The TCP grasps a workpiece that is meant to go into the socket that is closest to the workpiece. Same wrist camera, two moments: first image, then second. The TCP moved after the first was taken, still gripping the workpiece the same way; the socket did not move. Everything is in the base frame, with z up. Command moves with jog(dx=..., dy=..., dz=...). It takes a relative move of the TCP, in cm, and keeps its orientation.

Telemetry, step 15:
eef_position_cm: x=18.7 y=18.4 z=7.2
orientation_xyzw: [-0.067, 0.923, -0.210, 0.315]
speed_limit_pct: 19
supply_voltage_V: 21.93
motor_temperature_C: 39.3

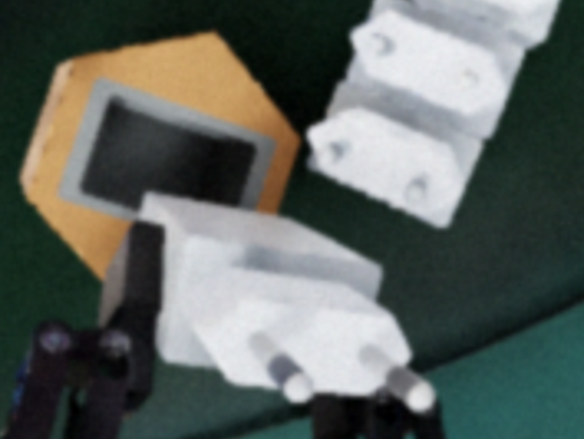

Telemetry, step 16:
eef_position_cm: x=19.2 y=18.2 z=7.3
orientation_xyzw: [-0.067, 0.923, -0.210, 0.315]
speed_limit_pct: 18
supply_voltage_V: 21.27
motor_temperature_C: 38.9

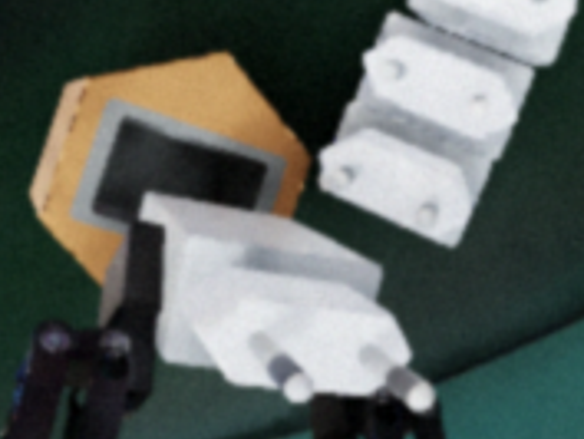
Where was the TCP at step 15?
x=18.7 y=18.4 z=7.2

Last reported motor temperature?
38.9 C

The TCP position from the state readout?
x=19.2 y=18.2 z=7.3
